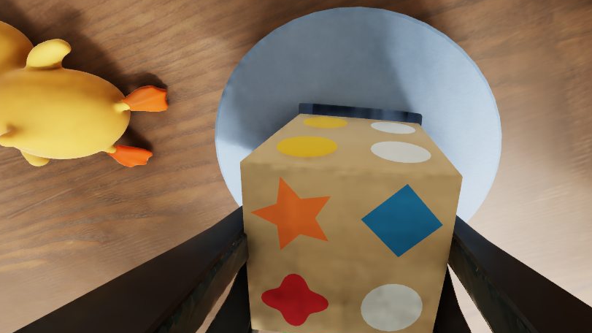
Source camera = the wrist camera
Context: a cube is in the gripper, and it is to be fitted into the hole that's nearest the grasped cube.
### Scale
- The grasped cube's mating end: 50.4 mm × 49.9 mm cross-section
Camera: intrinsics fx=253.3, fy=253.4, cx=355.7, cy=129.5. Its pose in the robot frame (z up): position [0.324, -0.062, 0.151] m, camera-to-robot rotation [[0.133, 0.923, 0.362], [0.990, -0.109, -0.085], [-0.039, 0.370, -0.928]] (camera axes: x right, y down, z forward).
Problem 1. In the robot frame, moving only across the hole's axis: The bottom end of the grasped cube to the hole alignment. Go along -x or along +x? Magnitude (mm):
-x, 3.2 mm
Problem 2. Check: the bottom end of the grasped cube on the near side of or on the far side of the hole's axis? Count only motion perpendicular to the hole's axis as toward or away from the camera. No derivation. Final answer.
Far side
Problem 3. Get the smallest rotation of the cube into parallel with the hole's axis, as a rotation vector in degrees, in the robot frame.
[1, 6, 0]
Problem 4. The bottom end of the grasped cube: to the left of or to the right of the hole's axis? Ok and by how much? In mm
Left, 0.2 mm
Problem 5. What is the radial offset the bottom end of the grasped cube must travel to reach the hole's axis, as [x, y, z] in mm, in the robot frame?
[-3.2, 0.9, 0.0]
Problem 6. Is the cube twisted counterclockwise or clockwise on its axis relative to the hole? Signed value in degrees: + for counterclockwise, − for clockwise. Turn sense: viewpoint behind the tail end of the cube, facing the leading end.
0.8
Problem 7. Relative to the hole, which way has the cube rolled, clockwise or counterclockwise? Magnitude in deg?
Counterclockwise, 0.8°
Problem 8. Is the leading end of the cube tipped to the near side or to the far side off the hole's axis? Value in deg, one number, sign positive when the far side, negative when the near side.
5.7
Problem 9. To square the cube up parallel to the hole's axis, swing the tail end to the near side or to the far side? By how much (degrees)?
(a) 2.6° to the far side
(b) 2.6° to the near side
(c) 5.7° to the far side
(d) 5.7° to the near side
c
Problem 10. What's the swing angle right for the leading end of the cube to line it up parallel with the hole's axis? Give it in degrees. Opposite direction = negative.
0.2
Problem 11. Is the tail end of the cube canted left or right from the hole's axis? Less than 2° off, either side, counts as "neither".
neither
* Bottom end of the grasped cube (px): (354, 172)
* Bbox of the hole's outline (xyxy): [297, 100, 424, 215]
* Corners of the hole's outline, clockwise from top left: (298, 100), (424, 113), (403, 215), (297, 204)
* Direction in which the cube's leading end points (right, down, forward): [0.03, -0.28, 0.96]
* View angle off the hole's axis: 29.3°
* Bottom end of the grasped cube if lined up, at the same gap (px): (355, 165)
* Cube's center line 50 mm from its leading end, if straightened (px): (344, 278)
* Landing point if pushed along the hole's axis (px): (354, 169)
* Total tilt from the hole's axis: 5.7°
